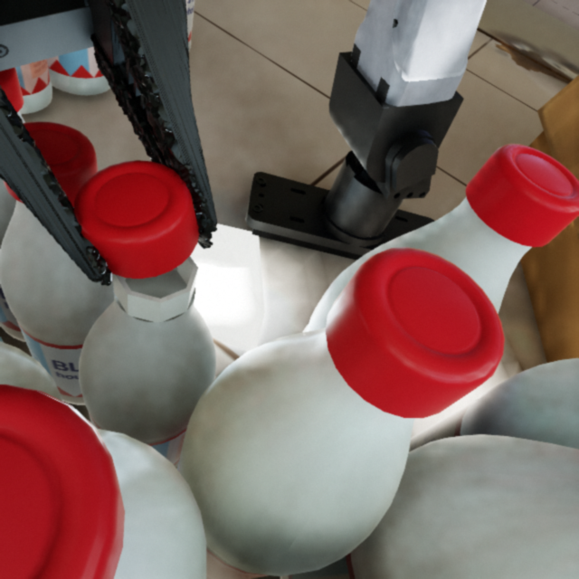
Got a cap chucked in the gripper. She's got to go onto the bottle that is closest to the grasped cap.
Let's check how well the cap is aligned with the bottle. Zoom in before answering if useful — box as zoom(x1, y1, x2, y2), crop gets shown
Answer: zoom(40, 120, 240, 320)
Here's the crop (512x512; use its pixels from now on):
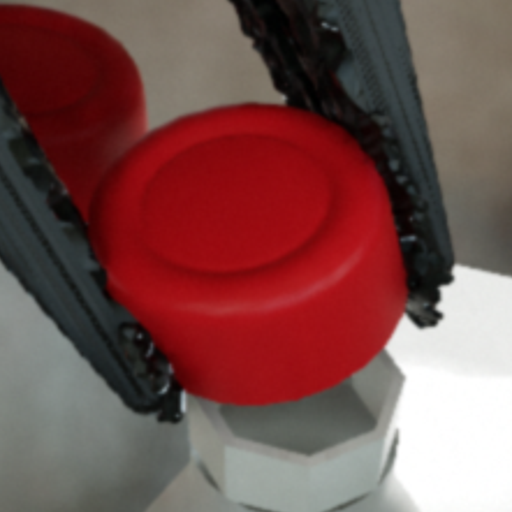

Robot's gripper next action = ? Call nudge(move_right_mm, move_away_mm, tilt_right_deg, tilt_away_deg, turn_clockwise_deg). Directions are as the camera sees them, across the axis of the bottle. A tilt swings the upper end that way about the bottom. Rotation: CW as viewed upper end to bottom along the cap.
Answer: nudge(3.5, -3.5, 14, 4, 0)
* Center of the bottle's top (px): (300, 380)
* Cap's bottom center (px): (271, 291)
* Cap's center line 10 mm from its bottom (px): (247, 228)
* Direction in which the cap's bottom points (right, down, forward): [-0.05, 0.52, 0.85]
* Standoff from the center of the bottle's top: 11 mm
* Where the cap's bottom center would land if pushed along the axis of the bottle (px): (270, 354)
